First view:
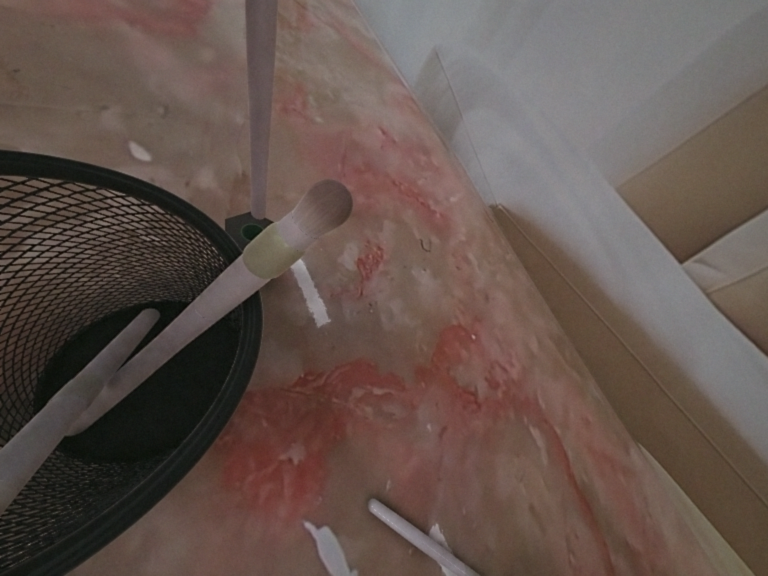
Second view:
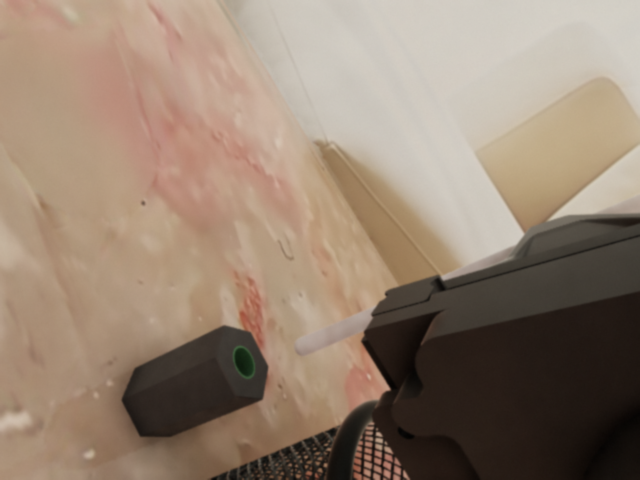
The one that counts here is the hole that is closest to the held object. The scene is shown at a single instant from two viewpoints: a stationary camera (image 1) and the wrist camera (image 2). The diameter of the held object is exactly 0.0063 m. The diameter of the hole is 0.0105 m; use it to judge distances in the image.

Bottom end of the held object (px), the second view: (295, 349)
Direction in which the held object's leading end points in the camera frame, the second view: [-0.83, 0.42, 0.38]
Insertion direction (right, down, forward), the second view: [-0.83, 0.42, 0.37]
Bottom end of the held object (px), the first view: (258, 216)
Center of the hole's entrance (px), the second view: (244, 362)
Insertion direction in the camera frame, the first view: [-0.46, 0.38, 0.81]
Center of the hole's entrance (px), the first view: (253, 232)
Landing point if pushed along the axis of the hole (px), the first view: (258, 238)
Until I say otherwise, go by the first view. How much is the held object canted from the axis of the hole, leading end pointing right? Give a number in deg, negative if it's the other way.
+0.4
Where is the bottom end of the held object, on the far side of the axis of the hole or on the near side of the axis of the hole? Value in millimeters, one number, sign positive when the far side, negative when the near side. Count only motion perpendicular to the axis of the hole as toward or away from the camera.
-3
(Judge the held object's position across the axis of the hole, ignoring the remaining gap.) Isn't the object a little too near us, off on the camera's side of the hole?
Yes
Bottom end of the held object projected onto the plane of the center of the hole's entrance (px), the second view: (251, 368)
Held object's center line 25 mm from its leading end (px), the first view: (259, 176)
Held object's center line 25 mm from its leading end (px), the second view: (358, 322)
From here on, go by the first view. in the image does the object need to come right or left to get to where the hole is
left
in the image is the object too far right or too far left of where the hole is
too far right
